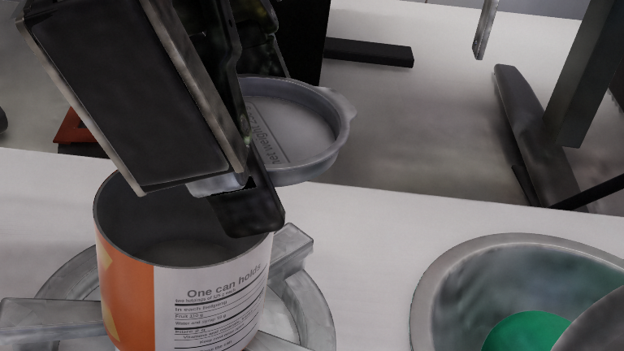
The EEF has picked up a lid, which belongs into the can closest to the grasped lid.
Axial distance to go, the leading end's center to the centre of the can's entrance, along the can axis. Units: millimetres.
14 mm
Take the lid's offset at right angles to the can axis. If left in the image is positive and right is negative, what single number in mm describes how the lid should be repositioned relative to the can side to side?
+25 mm
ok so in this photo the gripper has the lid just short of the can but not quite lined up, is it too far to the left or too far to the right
too far to the right
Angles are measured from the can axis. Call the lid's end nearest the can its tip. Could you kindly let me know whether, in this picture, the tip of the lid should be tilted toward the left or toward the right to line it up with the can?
The tip should be tilted toward the left.
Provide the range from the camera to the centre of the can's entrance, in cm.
24.0 cm
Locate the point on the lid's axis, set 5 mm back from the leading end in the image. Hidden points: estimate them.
(261, 126)
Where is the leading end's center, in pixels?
(260, 138)
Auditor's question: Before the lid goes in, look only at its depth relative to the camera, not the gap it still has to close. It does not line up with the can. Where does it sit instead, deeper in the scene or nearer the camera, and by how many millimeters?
Deeper in the scene, 24 mm
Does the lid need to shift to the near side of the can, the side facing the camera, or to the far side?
near
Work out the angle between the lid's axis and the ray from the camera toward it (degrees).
56
